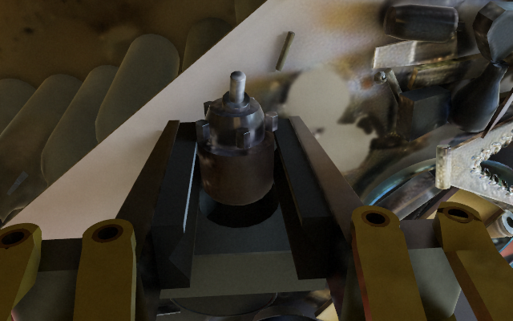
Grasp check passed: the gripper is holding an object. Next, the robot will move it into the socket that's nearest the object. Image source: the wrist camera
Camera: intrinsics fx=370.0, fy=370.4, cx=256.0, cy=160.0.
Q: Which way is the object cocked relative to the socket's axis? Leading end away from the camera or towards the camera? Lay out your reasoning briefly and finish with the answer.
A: If it were straight, the object would be seen about 48° from end-on
It's seen about 53° from end-on
Its back end leans 53 - 48 = 5° away from the camera, so its leading end points towards the camera
Answer: towards
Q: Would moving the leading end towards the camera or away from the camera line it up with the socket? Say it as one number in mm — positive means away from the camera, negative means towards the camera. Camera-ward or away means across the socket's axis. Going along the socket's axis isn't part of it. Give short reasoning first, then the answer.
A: Leading end at (237, 184), socket at (239, 196)
Gap along the axis ≈ 6.8 mm
Pushed straight in, it lands at (238, 196)
Its miss has a component of 0.1 px away from the camera
Scale that way ≈ 1.65 px/mm
Offset = 0.1 / 1.65 = 0.1 mm
Answer: -0.1
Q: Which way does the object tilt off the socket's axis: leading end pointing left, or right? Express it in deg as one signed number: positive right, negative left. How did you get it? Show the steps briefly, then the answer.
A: Leading end at (237, 184)
30 mm back along its center line: (235, 119)
If it were straight, that would be at (234, 122)
The difference has a component of 0.5 px right
At about 2.77 px/mm, that's 0.5 / 2.77 = 0.2 mm
Its back end leans asin(0.2 / 30) = 0° that way
Answer: 0
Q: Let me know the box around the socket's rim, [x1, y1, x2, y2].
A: [198, 170, 280, 227]
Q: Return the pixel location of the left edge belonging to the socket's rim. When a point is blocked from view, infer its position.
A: (197, 199)
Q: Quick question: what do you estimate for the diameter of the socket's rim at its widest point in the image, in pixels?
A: 82
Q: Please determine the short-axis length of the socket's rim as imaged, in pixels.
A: 57
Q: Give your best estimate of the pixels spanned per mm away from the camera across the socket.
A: 1.7
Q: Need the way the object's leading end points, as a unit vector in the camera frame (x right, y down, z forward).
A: [0.01, 0.83, 0.55]
